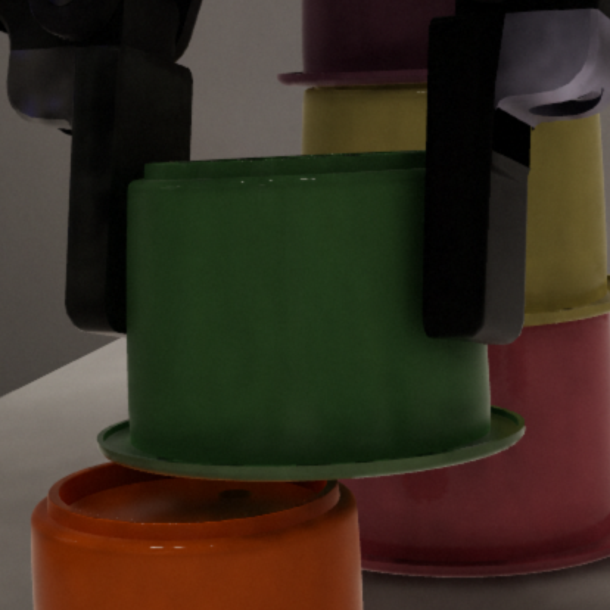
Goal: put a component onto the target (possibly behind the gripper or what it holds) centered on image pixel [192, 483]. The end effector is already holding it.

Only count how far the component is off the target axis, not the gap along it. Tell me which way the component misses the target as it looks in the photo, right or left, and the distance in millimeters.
Right, 15.2 millimeters
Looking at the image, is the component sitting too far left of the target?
No
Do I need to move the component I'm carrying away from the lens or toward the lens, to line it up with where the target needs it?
I need to move it toward the lens.
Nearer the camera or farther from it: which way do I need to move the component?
Nearer the camera.
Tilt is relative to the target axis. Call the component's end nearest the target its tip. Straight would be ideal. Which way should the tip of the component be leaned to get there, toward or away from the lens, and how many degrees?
Away from the lens, 3°
